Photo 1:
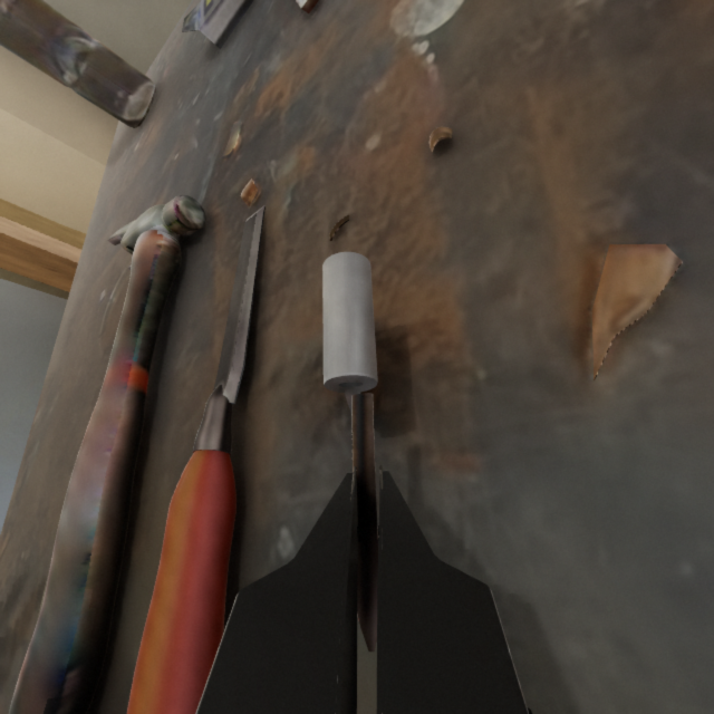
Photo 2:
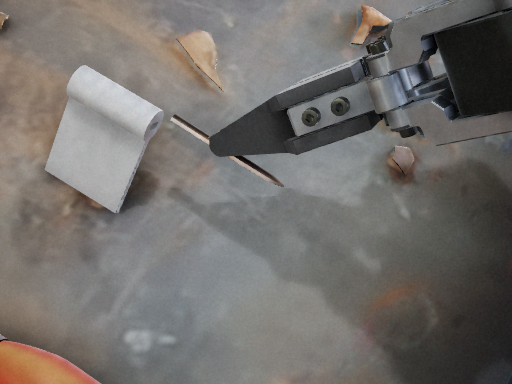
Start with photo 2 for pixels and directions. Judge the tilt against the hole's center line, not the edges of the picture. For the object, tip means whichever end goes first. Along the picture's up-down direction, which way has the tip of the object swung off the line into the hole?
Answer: Upward

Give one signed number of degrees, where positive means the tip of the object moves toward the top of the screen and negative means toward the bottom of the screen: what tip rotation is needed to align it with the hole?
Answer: -2

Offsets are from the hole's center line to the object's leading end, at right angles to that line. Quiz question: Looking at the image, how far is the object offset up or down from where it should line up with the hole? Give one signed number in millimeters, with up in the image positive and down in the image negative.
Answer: +6 mm

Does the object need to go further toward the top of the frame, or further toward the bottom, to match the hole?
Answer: Further toward the bottom

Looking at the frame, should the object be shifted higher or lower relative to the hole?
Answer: Lower
